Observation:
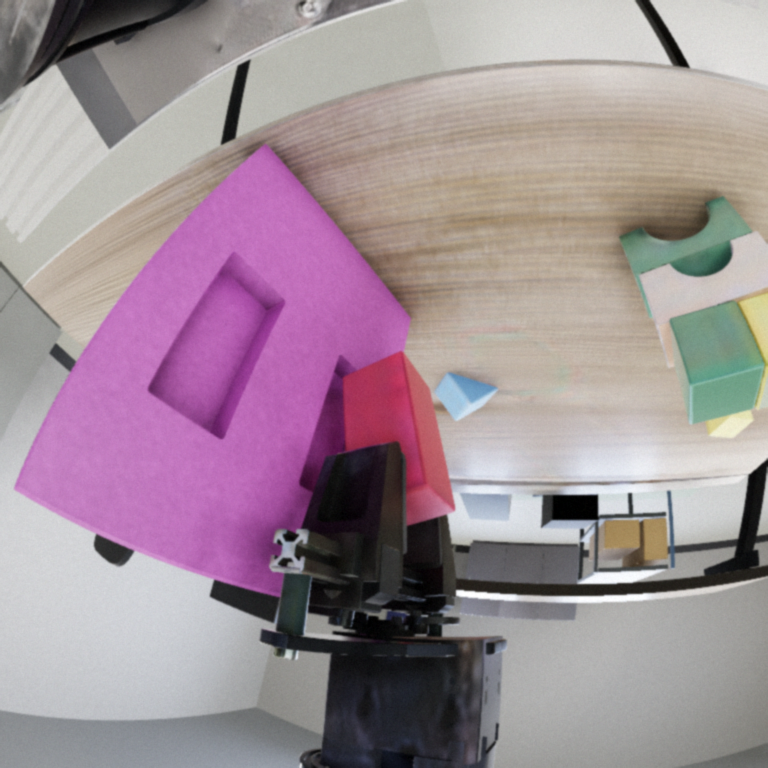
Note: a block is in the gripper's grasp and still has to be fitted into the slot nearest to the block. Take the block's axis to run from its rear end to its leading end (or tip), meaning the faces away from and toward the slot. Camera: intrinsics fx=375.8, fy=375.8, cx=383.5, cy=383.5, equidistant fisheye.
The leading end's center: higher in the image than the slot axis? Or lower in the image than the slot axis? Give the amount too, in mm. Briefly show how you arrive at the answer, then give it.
Leading end at (363, 452), slot at (342, 430)
Gap along the axis ≈ 11.1 mm
Pushed straight in, it lands at (342, 453)
Its miss has a component of 22.8 px toward the bottom of the picture
Scale that way ≈ 2.36 px/mm
Offset = 22.8 / 2.36 = 9.7 mm
=> 9.7 mm lower
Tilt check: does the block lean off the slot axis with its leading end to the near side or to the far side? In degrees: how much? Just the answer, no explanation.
14° to the near side
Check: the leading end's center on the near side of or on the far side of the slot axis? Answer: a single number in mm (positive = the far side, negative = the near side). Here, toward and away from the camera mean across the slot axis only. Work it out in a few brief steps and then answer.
Leading end at (363, 452), slot at (342, 430)
Gap along the axis ≈ 11.1 mm
Pushed straight in, it lands at (342, 453)
Its miss has a component of 2.6 px to the near side
Scale that way ≈ 1.55 px/mm
Offset = 2.6 / 1.55 = 1.7 mm
=> -1.7
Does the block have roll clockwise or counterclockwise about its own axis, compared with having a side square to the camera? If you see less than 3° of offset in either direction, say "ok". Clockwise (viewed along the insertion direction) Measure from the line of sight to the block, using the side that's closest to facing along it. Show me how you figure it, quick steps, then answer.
Across its leading end, its midline runs from (358, 394) to (368, 522)
Square to the camera, that would run from (338, 382) to (389, 521)
So it's rolled about 34° clockwise
=> clockwise
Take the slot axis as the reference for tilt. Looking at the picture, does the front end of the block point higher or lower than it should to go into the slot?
lower
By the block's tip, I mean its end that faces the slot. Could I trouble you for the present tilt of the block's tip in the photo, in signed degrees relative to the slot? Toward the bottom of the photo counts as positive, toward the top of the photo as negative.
+14°
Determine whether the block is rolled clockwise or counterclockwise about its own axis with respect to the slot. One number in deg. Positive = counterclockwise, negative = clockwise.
1
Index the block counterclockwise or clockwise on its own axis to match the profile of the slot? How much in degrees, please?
1° clockwise
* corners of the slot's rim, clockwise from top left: (339, 353), (377, 389), (347, 510), (298, 484)
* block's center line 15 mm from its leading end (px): (396, 439)
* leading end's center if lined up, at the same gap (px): (363, 428)
